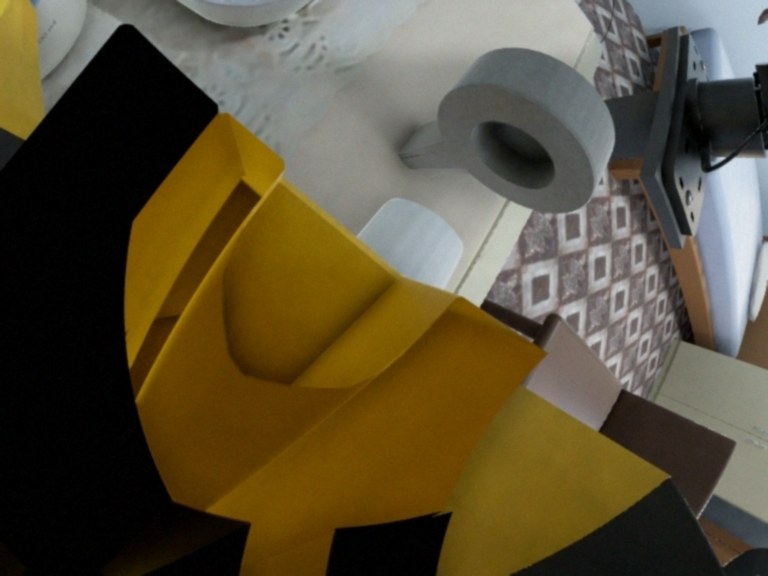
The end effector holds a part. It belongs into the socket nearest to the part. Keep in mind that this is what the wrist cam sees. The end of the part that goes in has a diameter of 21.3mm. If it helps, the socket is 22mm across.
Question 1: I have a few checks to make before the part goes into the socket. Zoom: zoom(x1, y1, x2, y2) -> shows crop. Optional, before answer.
zoom(370, 40, 650, 320)
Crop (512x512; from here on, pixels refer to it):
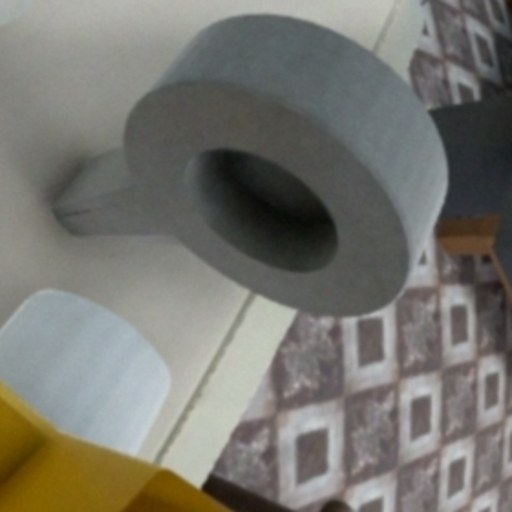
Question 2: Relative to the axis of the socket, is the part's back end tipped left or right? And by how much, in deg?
0.7° right
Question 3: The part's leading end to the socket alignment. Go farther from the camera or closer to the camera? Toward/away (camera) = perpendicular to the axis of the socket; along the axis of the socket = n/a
Closer
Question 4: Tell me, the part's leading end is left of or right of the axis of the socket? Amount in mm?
7.5 mm left
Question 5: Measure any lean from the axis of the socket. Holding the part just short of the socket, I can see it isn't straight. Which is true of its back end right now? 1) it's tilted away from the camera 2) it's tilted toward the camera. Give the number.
2
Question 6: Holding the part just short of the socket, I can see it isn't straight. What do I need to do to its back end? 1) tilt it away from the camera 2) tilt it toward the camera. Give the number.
1
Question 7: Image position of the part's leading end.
(101, 341)
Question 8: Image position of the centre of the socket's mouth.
(259, 214)
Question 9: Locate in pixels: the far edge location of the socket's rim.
(233, 247)
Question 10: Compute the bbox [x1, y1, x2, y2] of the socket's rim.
[184, 148, 338, 272]
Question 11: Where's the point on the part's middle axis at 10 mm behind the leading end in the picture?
(56, 407)
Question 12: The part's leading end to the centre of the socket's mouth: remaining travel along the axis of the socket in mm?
25.4 mm
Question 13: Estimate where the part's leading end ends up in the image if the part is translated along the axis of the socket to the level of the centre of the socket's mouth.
(203, 193)
